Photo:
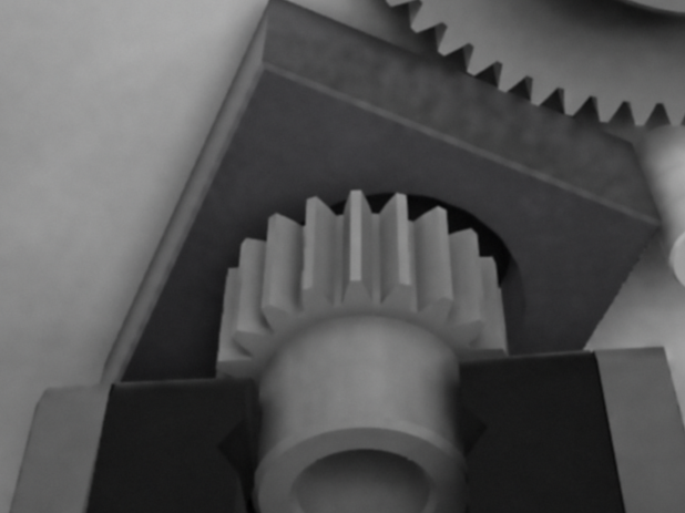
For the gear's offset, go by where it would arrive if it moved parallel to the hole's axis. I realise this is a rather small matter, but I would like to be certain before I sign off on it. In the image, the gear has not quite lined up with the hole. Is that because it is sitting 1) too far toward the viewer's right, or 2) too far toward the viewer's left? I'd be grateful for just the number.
2

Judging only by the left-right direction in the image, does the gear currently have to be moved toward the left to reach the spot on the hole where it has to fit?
No

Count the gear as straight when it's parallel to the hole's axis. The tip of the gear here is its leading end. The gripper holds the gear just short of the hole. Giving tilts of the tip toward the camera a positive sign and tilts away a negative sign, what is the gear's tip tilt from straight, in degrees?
+9°

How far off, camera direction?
7.2 mm too close to the camera.

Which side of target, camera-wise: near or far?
Near.
